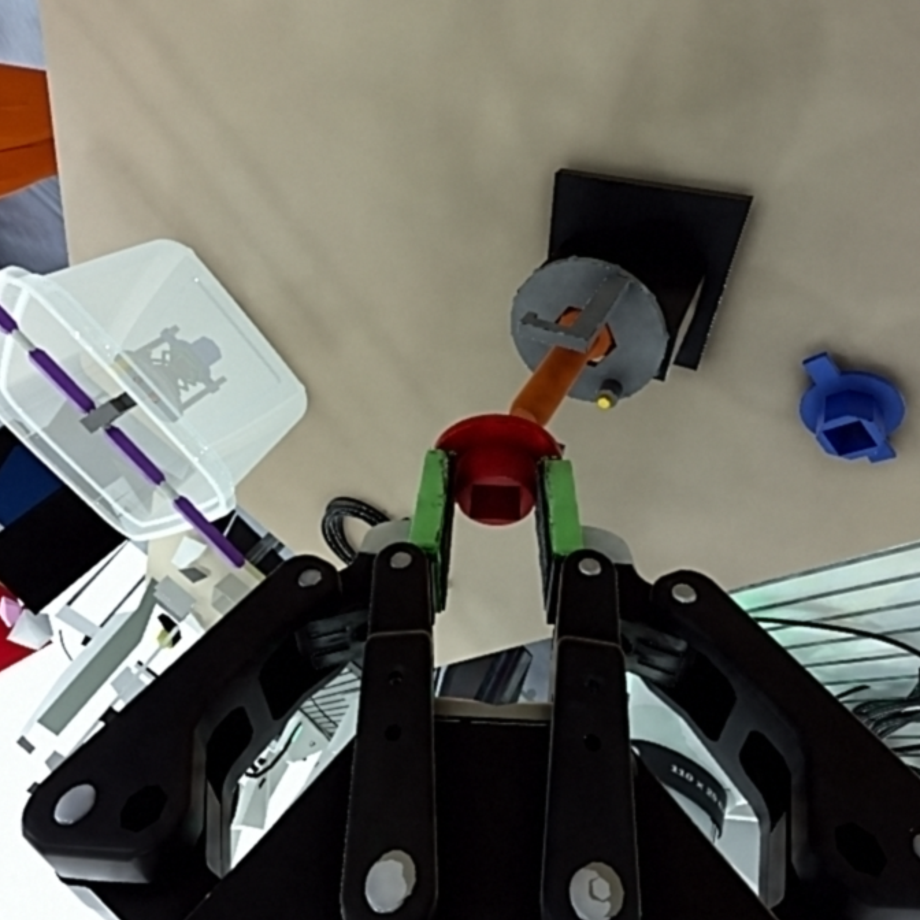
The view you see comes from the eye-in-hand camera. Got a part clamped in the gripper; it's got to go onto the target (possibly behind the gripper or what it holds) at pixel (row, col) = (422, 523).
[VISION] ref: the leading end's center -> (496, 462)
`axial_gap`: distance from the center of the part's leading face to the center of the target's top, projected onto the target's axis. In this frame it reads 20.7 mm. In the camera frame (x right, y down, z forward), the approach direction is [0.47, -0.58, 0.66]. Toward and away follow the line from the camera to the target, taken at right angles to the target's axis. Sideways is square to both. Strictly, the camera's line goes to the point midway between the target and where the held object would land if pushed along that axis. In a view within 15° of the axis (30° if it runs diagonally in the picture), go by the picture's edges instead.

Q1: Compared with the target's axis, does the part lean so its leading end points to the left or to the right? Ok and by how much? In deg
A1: Left, 22.9 degrees
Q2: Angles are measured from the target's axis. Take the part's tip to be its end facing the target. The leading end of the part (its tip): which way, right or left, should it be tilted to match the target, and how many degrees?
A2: Right, 22.9°
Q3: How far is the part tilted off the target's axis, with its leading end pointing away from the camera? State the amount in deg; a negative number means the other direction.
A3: 10.2
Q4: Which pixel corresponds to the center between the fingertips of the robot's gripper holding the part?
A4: (495, 485)
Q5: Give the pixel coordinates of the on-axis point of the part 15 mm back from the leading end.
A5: (495, 500)
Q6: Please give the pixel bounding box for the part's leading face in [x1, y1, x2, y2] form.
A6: [432, 412, 562, 504]
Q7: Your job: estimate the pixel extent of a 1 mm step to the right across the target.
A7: 3.0
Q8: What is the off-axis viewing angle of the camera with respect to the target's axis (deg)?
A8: 45.9 degrees
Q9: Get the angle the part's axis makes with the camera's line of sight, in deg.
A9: 45.8 degrees
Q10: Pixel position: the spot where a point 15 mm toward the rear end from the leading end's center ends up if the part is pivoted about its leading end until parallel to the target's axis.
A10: (473, 495)
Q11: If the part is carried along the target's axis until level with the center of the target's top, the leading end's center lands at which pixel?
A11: (524, 422)
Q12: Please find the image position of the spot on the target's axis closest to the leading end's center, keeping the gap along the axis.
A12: (495, 462)
